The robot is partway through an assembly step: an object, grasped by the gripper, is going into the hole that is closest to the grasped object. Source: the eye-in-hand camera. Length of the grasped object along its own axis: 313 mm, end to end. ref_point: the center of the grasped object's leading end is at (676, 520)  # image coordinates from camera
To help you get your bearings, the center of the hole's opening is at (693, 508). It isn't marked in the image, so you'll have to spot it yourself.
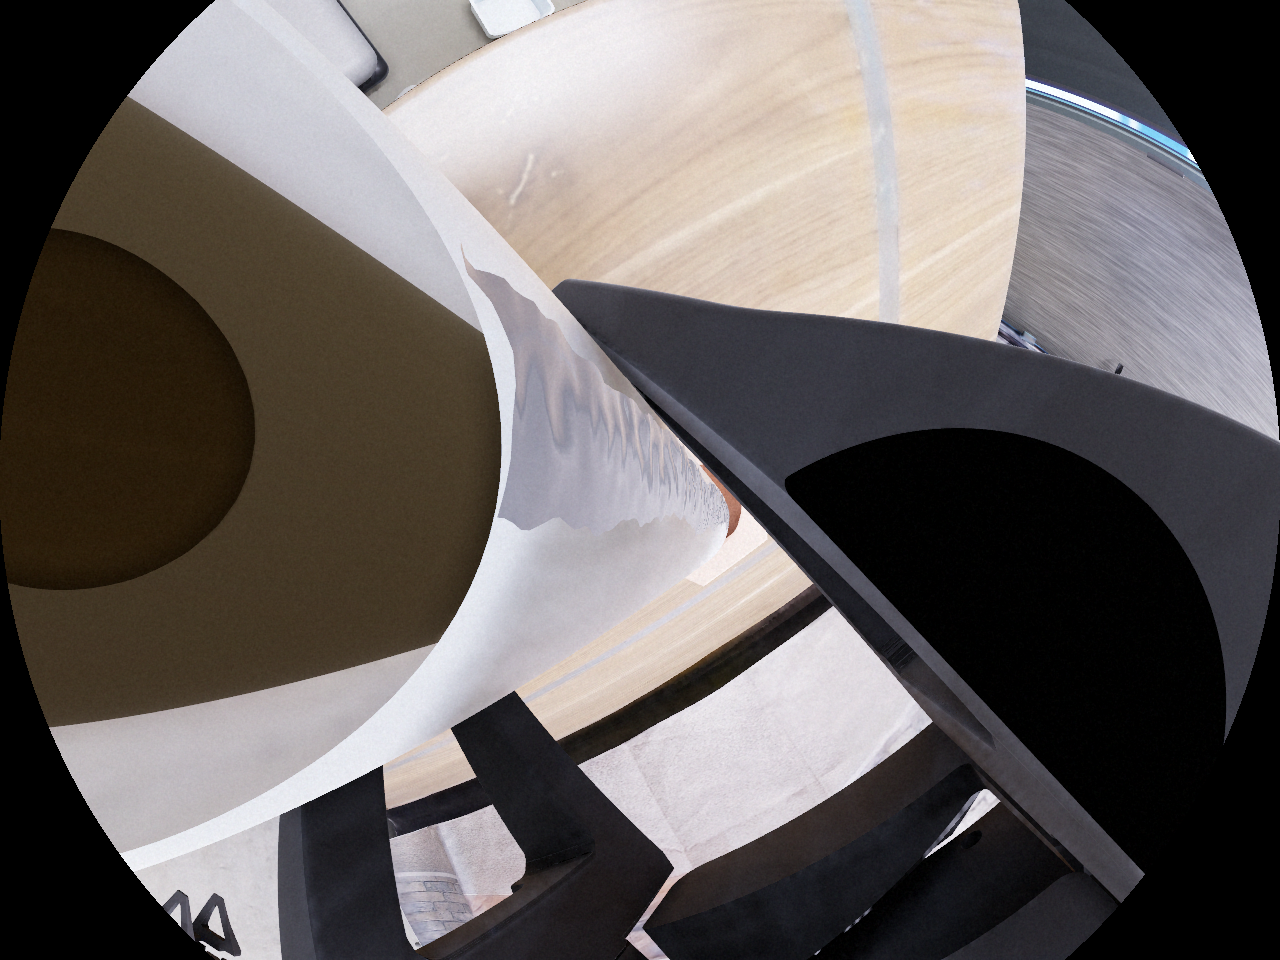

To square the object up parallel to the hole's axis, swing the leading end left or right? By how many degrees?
1.8° right
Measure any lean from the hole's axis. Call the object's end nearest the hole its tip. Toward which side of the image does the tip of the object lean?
Left
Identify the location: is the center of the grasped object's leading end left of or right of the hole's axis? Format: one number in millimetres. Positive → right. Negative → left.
-2.8
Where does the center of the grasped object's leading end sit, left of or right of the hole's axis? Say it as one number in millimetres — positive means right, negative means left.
-2.8
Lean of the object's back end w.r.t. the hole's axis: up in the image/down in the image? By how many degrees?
6.1° up
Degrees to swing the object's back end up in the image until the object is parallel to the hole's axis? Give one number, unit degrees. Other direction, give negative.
-6.1
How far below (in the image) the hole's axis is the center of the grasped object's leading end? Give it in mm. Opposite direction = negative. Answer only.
3.5
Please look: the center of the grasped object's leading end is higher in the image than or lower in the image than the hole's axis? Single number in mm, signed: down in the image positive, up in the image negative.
3.5
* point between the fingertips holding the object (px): (458, 429)
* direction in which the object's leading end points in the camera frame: [0.25, 0.11, 0.96]
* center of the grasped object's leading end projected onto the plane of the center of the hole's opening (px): (687, 515)
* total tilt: 6.4°
